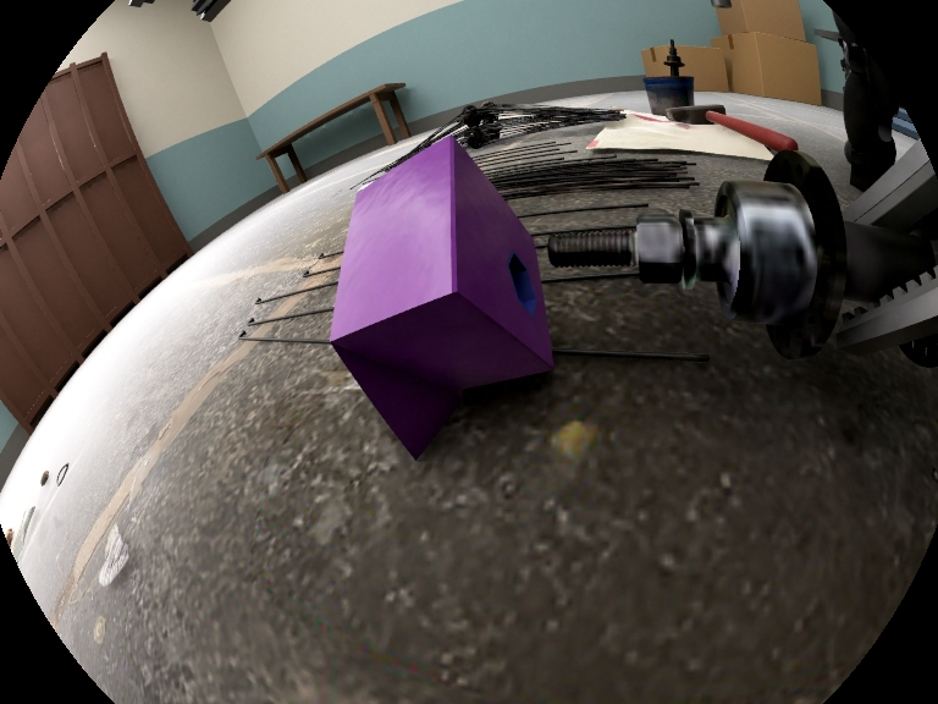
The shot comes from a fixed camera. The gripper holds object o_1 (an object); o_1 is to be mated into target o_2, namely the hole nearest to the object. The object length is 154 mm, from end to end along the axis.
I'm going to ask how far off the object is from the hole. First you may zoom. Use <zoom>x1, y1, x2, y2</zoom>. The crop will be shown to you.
<zoom>410, 80, 790, 460</zoom>
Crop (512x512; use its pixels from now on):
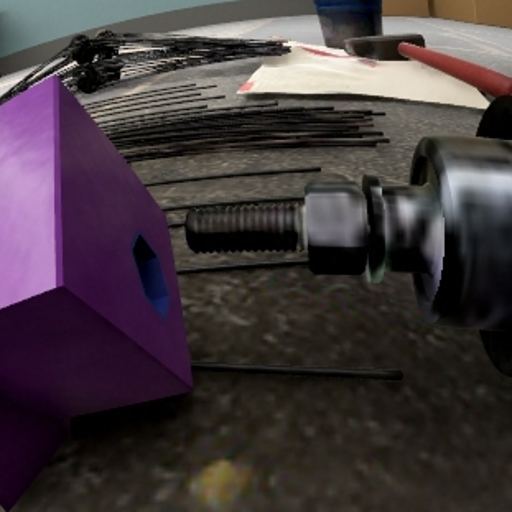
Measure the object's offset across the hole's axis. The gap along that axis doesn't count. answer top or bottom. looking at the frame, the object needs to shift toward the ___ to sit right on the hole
bottom
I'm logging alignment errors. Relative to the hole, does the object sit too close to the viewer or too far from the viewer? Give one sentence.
It sits too close to the viewer.
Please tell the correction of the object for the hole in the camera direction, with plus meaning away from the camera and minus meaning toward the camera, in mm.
+1.9 mm
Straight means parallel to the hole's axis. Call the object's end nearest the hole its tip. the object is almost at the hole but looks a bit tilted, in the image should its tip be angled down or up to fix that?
its tip should be angled down.
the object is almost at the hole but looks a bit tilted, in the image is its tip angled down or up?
its tip is angled up.
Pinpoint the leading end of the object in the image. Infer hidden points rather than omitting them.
(189, 231)
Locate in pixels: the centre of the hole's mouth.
(151, 274)
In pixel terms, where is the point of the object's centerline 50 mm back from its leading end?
(493, 234)
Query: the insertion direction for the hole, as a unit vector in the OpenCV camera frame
[-0.85, 0.23, 0.48]
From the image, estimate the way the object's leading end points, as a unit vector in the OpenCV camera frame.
[-0.88, -0.04, 0.48]
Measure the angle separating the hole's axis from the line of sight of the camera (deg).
73 deg
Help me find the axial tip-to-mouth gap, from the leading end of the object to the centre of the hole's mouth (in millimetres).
9.2 mm
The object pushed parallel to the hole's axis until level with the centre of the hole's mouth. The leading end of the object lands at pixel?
(139, 248)
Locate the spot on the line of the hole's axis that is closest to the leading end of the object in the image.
(201, 258)
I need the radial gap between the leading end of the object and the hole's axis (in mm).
5.2 mm
